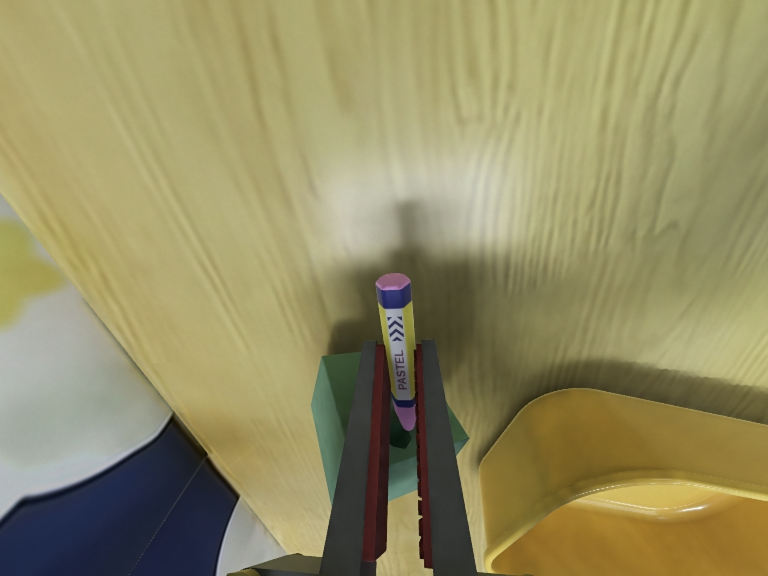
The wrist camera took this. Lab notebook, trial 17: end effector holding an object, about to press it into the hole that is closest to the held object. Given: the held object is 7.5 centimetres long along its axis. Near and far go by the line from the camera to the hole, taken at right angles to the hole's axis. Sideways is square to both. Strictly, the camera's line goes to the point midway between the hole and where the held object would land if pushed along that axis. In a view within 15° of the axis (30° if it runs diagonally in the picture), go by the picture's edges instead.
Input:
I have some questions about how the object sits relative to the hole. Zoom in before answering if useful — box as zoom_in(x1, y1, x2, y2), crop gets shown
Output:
zoom_in(370, 370, 480, 480)
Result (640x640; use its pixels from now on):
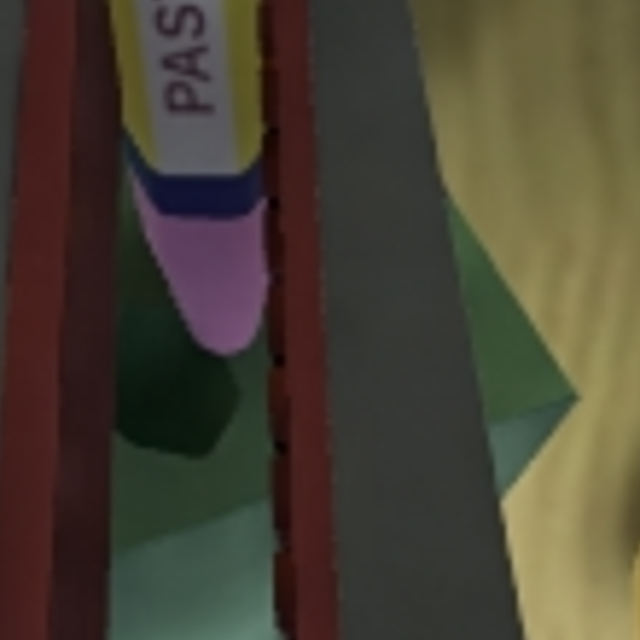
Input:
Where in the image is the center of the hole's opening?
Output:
(165, 378)
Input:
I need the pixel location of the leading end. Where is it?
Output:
(224, 325)
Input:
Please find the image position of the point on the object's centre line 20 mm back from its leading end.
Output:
(205, 150)
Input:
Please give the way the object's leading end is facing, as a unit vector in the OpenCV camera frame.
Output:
[0.11, 0.88, 0.47]
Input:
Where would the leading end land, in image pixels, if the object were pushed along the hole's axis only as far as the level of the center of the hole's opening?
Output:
(211, 350)
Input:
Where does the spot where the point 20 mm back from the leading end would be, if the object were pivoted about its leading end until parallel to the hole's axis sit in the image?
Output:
(311, 165)
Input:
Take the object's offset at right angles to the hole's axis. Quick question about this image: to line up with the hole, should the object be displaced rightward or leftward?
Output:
It should be displaced leftward.
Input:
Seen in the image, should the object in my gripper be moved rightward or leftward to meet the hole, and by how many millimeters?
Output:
Leftward, 2.0 mm
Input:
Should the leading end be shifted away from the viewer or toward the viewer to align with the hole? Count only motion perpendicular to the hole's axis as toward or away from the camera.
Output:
Toward
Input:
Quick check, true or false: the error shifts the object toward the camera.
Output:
False
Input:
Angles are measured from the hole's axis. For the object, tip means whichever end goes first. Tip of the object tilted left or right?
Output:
Right
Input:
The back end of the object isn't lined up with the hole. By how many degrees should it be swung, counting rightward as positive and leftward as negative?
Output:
+20°
